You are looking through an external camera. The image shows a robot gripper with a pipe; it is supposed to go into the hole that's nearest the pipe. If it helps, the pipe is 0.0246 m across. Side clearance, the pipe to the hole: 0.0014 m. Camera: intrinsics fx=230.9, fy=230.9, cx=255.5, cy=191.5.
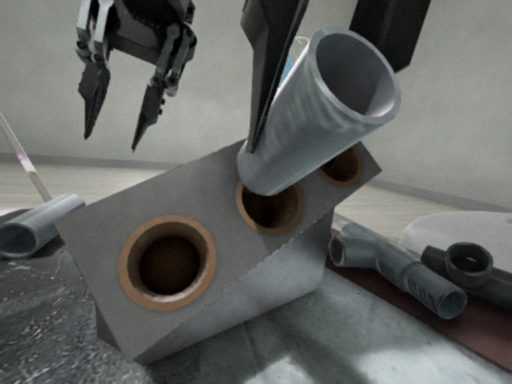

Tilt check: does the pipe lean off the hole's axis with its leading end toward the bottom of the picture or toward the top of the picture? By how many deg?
Up, 2.5°
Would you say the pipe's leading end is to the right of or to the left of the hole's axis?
Left
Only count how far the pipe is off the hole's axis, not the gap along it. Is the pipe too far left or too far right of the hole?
left
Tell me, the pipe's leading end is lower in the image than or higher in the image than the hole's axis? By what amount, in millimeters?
Higher, 10 mm
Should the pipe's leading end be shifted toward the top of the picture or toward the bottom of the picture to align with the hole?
Down
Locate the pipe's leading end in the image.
(263, 167)
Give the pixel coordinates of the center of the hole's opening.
(271, 198)
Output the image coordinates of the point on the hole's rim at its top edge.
(270, 170)
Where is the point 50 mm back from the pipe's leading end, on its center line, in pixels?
(347, 84)
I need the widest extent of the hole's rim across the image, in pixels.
61 px
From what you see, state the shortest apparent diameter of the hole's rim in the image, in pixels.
54 px
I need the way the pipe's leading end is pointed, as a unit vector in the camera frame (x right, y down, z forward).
[-0.35, 0.28, 0.89]
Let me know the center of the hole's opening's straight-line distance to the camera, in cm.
10.4 cm
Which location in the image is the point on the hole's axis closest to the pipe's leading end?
(279, 191)
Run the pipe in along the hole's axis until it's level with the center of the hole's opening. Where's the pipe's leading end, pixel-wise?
(257, 175)
